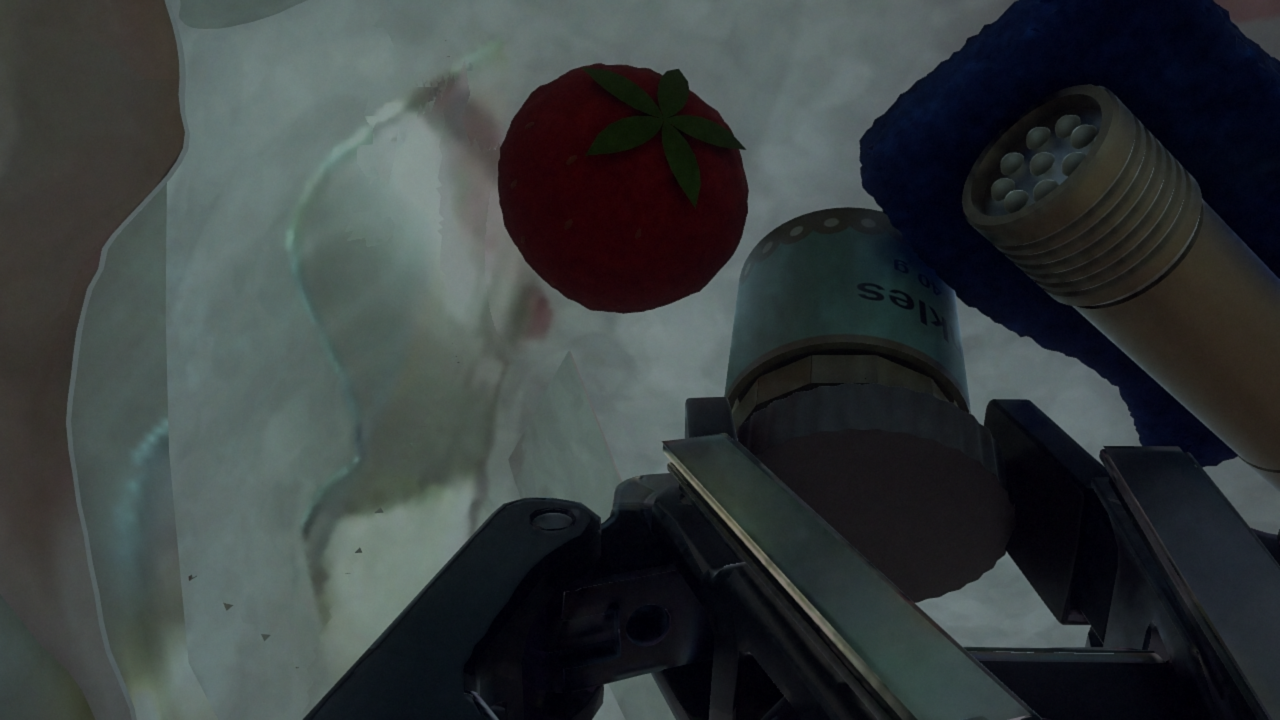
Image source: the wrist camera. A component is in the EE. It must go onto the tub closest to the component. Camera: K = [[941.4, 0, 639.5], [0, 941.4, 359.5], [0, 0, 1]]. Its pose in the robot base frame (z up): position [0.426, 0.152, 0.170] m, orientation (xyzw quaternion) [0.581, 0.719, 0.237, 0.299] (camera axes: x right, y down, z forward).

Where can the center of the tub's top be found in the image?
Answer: [843, 463]
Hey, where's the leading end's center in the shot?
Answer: [859, 481]
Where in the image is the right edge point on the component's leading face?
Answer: [1008, 484]
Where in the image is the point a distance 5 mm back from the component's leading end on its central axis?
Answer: [860, 504]
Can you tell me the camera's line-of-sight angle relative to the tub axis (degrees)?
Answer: 50
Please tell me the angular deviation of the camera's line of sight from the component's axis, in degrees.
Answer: 51
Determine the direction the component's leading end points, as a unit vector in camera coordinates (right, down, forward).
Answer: [0.15, -0.69, 0.71]
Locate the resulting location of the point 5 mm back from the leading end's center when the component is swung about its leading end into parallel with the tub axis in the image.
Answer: [860, 504]
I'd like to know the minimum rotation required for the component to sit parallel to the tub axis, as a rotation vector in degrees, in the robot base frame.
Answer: [0, 0, 0]
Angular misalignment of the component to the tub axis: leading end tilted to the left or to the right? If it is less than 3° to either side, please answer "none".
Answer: none
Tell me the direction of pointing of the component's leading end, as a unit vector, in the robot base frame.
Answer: [0.00, 0.00, -1.00]
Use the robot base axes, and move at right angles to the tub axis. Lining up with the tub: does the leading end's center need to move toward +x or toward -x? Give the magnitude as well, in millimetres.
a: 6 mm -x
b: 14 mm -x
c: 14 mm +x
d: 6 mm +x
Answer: d
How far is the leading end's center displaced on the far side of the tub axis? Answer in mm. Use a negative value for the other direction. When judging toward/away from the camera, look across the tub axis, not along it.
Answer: -5
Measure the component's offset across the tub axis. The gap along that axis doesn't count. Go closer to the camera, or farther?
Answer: Farther.
